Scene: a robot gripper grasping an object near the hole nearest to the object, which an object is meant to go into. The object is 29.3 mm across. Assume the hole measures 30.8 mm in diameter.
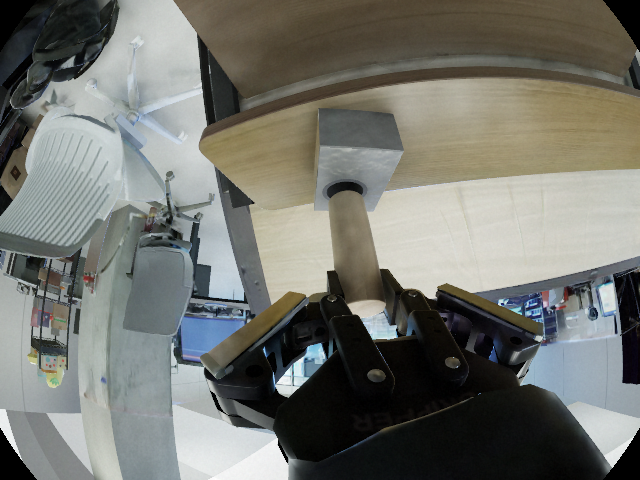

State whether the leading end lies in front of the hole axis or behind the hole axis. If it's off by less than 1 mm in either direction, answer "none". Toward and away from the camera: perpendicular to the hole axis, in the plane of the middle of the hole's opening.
In front
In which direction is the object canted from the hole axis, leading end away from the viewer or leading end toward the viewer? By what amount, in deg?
16° away
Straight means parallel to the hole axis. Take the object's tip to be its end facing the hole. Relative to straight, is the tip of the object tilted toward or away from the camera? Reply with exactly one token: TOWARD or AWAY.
AWAY
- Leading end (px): (346, 203)
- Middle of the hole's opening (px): (344, 192)
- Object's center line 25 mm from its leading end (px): (350, 227)
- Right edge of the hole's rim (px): (363, 190)
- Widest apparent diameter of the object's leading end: 37 px
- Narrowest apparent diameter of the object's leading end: 26 px
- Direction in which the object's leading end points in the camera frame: [-0.05, -0.79, 0.61]
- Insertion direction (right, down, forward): [-0.02, -0.93, 0.37]
